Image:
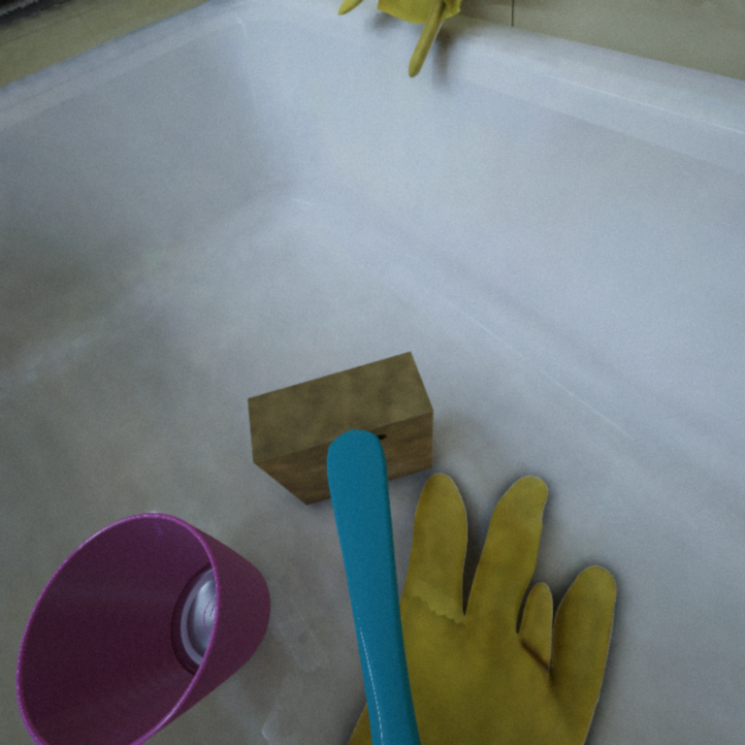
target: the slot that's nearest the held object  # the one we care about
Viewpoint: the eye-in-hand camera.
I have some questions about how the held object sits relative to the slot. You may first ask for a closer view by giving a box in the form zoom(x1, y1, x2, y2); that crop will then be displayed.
zoom(220, 380, 500, 660)
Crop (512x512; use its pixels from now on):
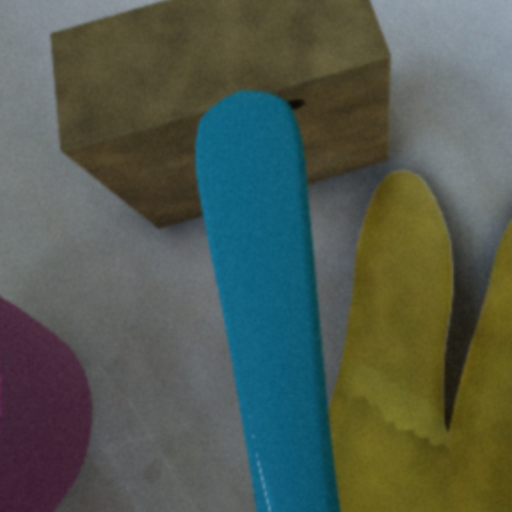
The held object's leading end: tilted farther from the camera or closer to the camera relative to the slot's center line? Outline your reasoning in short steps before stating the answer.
If it were straight, the held object would be seen about 66° from end-on
It's seen about 52° from end-on
Its rear end leans 66 - 52 = 14° closer to the camera, so its leading end points farther from the camera
Answer: farther
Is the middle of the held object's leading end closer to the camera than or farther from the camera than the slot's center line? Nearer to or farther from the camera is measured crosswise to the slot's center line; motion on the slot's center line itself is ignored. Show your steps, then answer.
Leading end at (241, 96), slot at (258, 114)
Gap along the axis ≈ 1.7 mm
Pushed straight in, it lands at (239, 89)
Its miss has a component of 28.7 px closer to the camera
Scale that way ≈ 1.66 px/mm
Offset = 28.7 / 1.66 = 17.3 mm
Answer: closer
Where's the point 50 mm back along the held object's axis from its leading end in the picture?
(272, 317)
